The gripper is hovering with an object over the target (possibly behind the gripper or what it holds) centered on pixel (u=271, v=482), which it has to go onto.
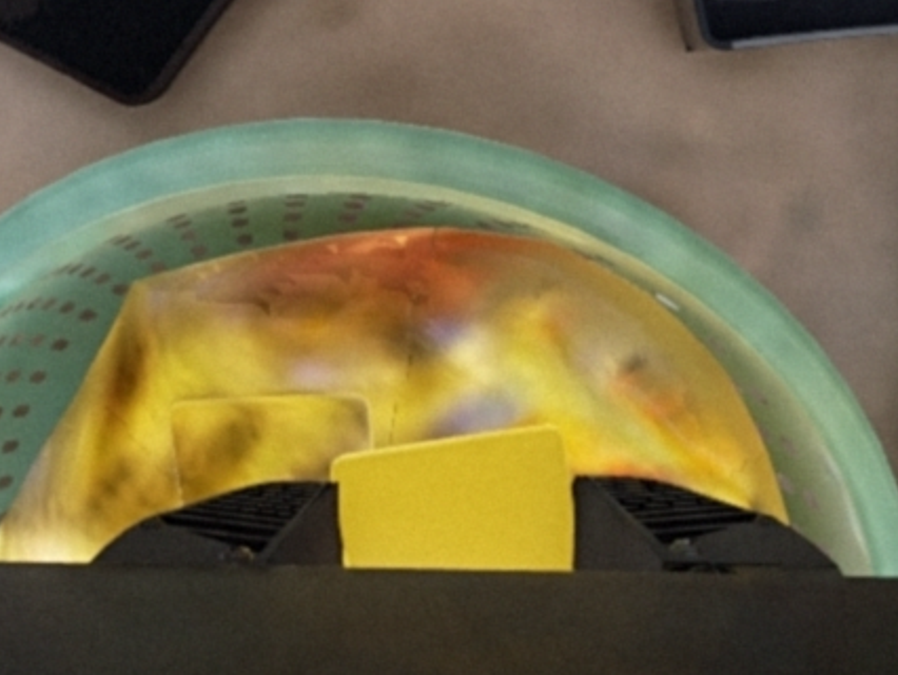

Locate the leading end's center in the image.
(459, 527)
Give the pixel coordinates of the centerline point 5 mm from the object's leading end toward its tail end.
(459, 533)
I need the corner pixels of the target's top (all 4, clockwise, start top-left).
(164, 411), (366, 401), (376, 551), (188, 555)
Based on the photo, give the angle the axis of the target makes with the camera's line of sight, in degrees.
26
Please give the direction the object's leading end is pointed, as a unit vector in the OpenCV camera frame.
[0.00, -0.25, 0.97]
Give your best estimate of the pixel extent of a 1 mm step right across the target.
5.0
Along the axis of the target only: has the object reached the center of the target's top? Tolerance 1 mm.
no
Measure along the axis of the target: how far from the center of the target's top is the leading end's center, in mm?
19.1 mm
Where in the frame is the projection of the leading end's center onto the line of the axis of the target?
(252, 524)
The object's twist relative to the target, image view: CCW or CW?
CCW
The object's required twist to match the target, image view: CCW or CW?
CW
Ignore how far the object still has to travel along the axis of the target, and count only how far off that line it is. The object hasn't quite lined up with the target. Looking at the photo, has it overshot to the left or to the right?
It has overshot to the right.
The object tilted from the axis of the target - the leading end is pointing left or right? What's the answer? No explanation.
right
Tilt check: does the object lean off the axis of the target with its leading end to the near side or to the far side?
far side
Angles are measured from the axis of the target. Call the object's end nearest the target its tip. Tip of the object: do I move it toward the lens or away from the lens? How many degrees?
Toward the lens, 14°
